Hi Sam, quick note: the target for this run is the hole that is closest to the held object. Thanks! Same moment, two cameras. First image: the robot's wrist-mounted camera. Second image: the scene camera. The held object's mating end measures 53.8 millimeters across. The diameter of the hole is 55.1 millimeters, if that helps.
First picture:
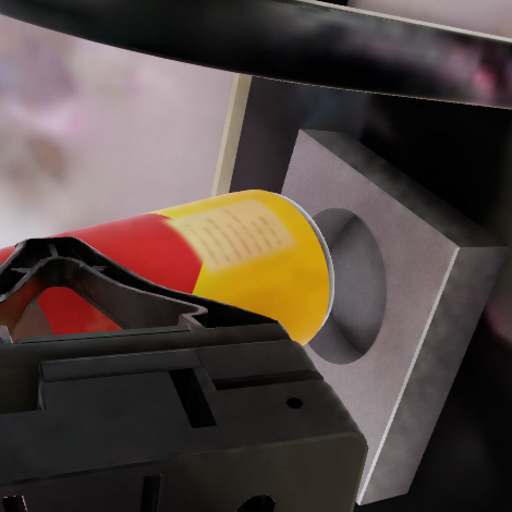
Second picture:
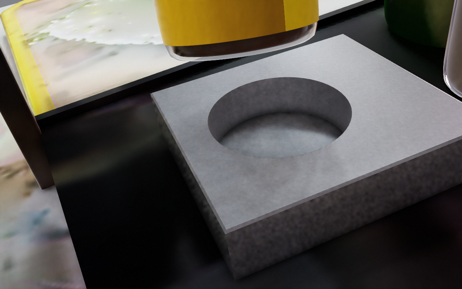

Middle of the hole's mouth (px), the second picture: (278, 112)
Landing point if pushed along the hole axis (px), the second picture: (251, 117)
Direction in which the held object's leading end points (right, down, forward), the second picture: [0.15, 0.93, 0.34]

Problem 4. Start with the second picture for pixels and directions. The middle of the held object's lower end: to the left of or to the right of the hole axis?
Left

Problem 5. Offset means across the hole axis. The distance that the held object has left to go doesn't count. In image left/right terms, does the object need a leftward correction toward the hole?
No
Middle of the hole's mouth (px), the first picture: (334, 285)
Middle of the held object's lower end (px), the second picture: (242, 46)
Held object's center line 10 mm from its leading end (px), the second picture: (238, 16)
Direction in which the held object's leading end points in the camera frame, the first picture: [0.64, -0.20, 0.74]
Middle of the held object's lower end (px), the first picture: (276, 267)
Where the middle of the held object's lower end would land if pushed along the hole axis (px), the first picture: (347, 264)

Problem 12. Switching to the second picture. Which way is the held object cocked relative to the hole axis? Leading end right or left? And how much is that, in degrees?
Right, 2°
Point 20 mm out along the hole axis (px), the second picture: (274, 65)
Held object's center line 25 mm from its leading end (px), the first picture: (220, 287)

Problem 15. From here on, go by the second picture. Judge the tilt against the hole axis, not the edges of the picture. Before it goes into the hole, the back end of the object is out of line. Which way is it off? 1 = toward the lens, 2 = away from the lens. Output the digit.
2

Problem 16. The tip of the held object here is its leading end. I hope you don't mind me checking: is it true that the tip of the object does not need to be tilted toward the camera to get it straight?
Yes

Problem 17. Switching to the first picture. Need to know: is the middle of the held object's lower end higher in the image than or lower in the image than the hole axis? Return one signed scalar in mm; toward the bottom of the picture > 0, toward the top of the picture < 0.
-7.1

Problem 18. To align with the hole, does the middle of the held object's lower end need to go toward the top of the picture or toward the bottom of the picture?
Down

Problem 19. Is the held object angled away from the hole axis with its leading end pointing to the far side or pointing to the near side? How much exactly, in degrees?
Far side, 11°

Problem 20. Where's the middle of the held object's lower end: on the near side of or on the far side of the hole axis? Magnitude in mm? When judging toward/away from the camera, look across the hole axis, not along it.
Near side, 7.9 mm

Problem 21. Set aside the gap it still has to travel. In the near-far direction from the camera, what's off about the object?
It's too near the camera.
